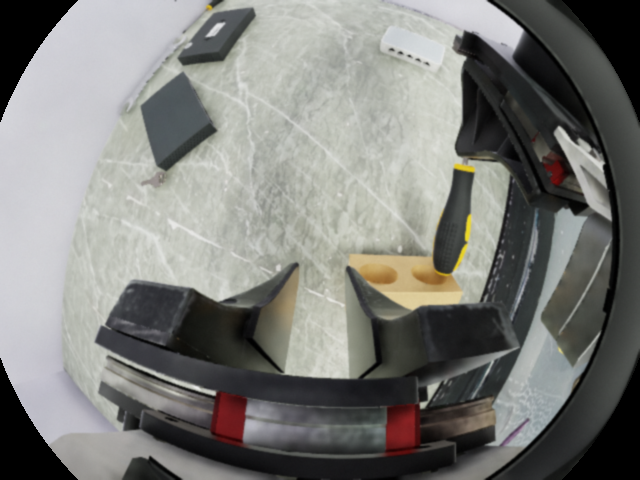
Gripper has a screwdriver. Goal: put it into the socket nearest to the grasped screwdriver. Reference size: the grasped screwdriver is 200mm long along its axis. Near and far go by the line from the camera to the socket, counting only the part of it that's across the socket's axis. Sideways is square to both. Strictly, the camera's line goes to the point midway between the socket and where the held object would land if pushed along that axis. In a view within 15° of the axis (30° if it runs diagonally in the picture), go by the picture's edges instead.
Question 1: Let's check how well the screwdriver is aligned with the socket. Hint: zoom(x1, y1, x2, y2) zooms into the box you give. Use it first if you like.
zoom(380, 170, 530, 320)
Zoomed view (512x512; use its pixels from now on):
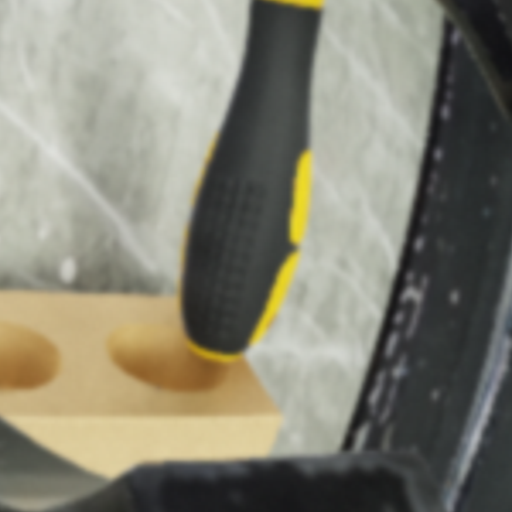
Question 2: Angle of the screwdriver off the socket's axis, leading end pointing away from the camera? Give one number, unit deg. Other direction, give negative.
-1
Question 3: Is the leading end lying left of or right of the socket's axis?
right
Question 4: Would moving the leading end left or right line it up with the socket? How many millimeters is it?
left, 12.4 mm
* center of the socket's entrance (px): [167, 355]
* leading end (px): [215, 346]
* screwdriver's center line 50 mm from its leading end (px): [256, 180]
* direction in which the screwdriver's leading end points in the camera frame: [-0.01, 0.91, 0.42]
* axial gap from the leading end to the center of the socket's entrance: 3.0 mm
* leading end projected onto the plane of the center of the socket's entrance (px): [212, 355]
